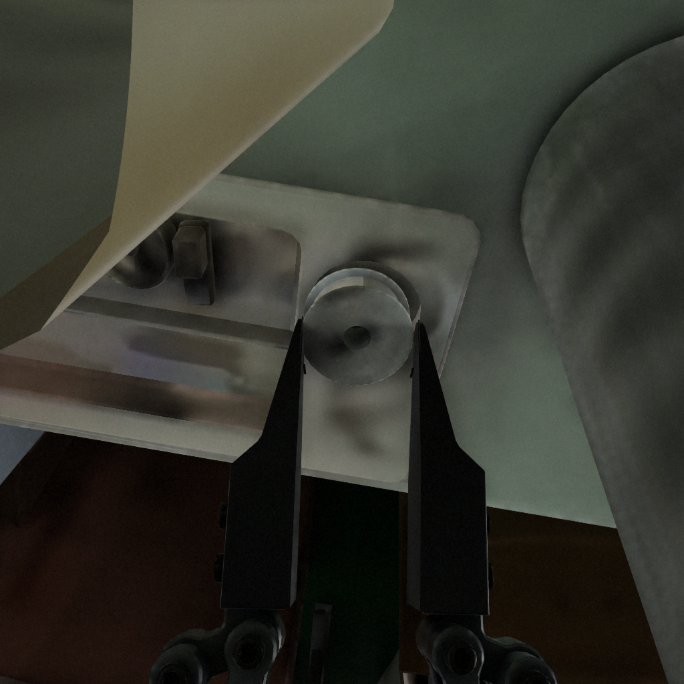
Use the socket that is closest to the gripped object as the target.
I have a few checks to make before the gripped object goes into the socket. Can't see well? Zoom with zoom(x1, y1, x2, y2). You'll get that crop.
zoom(210, 180, 470, 440)
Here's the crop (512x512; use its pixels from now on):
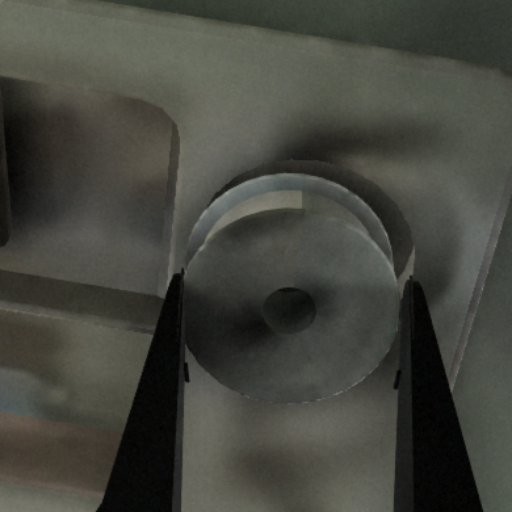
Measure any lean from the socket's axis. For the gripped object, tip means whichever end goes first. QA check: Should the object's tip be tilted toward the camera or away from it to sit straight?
The tip should be tilted 8° toward the camera.
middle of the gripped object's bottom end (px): [288, 268]
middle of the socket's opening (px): [303, 256]
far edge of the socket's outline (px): [290, 341]
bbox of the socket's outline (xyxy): [194, 159, 414, 341]
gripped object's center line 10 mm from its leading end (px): [289, 309]
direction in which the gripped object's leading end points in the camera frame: [0.01, -0.50, 0.86]
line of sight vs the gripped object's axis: 28 degrees
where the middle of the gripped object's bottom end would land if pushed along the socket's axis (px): [290, 252]
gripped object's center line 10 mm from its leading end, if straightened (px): [280, 318]
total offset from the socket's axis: 1.7 mm
